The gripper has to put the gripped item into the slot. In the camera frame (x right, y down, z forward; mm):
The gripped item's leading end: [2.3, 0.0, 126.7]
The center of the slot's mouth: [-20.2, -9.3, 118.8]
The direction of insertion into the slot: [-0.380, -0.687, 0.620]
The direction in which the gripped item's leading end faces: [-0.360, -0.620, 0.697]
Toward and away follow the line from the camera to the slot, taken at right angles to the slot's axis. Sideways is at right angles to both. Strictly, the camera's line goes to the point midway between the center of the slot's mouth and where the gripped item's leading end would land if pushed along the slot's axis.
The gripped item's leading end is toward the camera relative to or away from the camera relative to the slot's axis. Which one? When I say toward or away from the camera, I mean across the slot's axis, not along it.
away
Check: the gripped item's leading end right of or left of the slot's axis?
right
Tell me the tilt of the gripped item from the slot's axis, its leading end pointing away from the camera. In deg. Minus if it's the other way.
6
